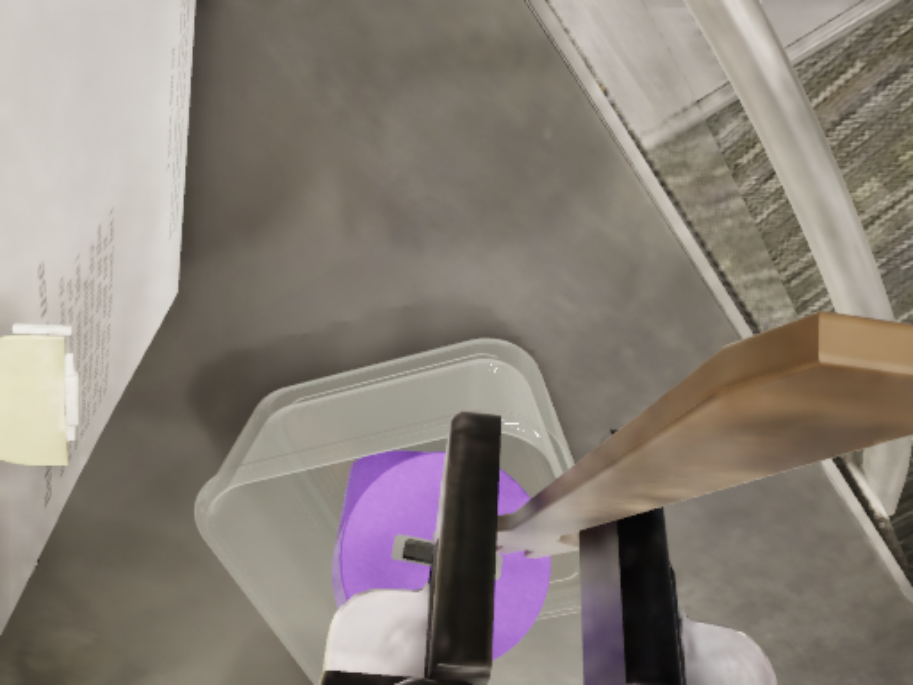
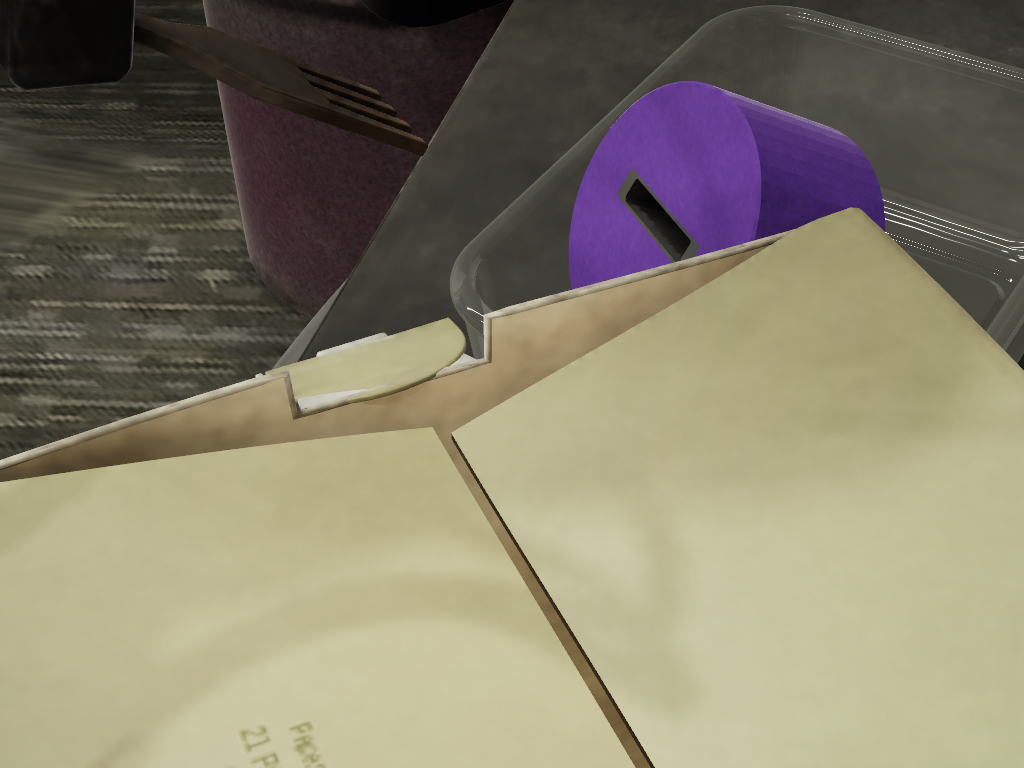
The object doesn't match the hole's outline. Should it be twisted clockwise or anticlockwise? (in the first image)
clockwise
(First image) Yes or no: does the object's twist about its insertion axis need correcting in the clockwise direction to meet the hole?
Yes
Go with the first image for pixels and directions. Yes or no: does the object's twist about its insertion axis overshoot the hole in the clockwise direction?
No
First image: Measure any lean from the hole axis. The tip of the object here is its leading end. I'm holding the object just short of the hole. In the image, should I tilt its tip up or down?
Down
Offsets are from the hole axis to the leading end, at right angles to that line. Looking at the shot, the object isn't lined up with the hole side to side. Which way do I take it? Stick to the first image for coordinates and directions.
Right
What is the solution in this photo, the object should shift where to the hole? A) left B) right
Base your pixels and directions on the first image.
B
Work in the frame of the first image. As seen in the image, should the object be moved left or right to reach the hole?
Right
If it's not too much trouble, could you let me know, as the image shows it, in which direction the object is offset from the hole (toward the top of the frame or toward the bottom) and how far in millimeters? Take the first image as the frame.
Toward the bottom of the frame, 6.5 mm
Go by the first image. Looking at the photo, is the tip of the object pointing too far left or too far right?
It's pointing too far right.
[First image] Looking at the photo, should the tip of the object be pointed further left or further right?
It should be pointed further left.
